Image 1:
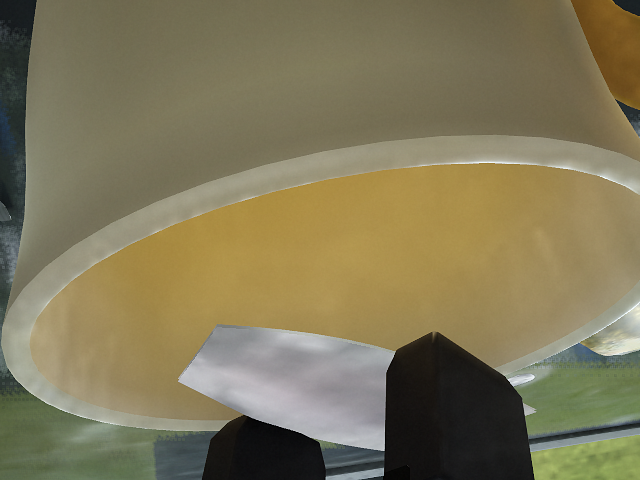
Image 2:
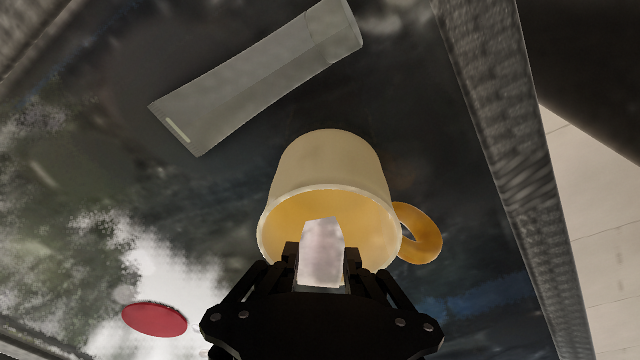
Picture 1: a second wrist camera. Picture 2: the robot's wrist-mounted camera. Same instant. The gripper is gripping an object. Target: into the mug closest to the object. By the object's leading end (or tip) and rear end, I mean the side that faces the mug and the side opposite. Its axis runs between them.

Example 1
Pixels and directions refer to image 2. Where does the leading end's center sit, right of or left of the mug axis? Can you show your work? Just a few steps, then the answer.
Leading end at (322, 246), mug at (328, 243)
Gap along the axis ≈ 4.0 mm
Pushed straight in, it lands at (322, 241)
Its miss has a component of 5.9 px left
Scale that way ≈ 1.57 px/mm
Offset = 5.9 / 1.57 = 3.8 mm
Answer: left

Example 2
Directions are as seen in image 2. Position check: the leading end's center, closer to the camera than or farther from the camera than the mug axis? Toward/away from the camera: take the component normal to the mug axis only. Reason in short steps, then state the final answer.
Image 2: leading end at (322, 246), mug at (328, 243)
Image 1: leading end at (334, 376), mug at (353, 341)
Let g be the gap along the axis, d the offset away from image 2's camera, and s the offset to the right in image 2
s ≈ -3.8 mm
In image 2 it looks 2.0 mm out along the axis: 0.74 g + 0.67 d + 0.01 s = 2.0
In image 1 it looks -3.7 mm across the axis (right is positive): 0.69 d + 0.73 s = -3.7
Solving: g = 4.0 mm, d = -1.3 mm
Answer: closer

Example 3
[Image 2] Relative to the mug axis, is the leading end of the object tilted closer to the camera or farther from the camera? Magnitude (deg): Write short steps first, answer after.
If it were straight, the object would be seen about 49° from end-on
It's seen about 42° from end-on
Its rear end leans 49 - 42 = 7° closer to the camera, so its leading end points farther from the camera
Answer: 7° farther
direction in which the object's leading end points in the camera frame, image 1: [-0.08, -0.84, 0.54]
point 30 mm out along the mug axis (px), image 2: (328, 284)
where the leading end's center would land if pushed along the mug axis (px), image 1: (329, 350)

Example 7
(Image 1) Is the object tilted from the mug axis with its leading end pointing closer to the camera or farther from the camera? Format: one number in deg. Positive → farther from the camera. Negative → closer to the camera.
+5
